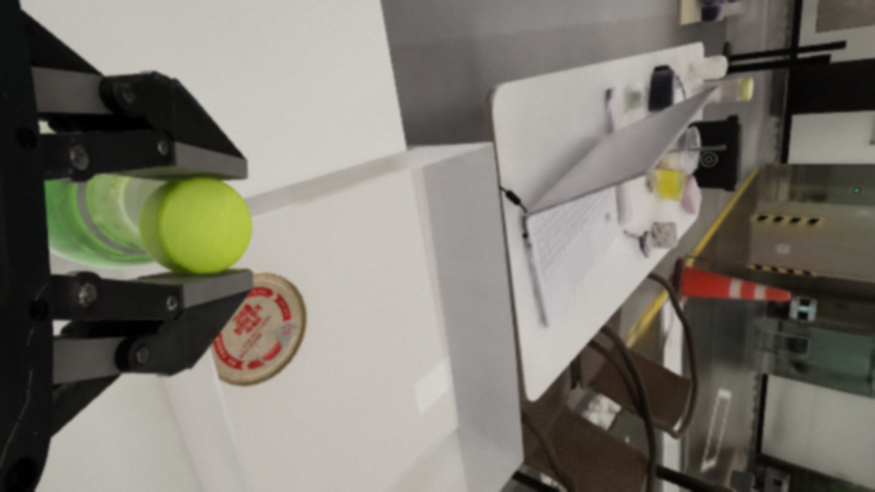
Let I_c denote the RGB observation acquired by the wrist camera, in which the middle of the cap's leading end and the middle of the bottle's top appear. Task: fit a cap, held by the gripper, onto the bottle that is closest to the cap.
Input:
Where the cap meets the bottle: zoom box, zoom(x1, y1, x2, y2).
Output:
zoom(50, 90, 290, 330)
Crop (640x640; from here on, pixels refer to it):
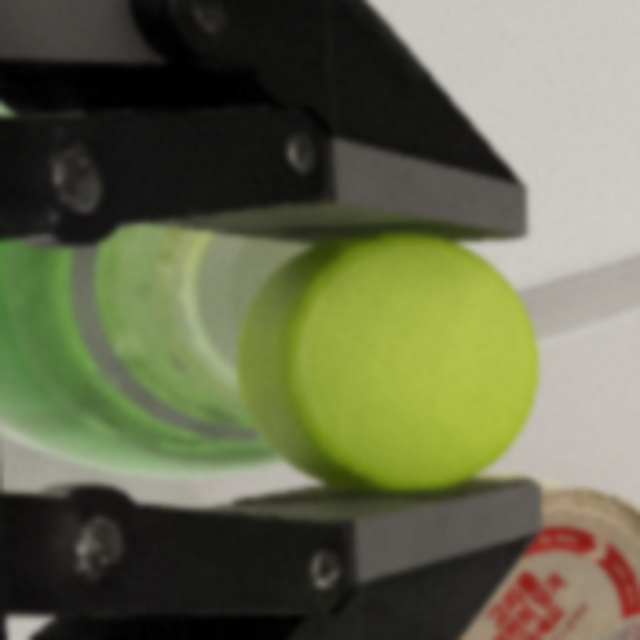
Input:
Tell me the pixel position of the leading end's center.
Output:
(374, 364)
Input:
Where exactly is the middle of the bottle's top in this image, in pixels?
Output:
(343, 298)
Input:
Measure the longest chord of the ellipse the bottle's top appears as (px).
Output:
217 px
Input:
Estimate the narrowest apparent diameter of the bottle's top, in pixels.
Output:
205 px
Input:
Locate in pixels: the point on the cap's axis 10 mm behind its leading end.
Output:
(416, 363)
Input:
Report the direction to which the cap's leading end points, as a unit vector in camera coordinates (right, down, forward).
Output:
[-0.79, -0.01, 0.62]
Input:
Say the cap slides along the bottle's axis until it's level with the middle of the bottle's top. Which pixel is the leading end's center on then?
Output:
(329, 355)
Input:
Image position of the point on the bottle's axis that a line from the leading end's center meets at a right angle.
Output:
(388, 304)
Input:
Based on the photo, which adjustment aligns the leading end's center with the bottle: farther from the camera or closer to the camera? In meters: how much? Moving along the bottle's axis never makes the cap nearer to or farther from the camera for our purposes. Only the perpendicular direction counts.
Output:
Farther, 0.0006 m
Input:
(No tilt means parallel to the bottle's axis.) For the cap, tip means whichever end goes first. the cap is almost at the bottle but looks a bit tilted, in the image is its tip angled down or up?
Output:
its tip is angled down.
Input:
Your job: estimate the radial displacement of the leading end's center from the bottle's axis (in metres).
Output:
0.0073 m
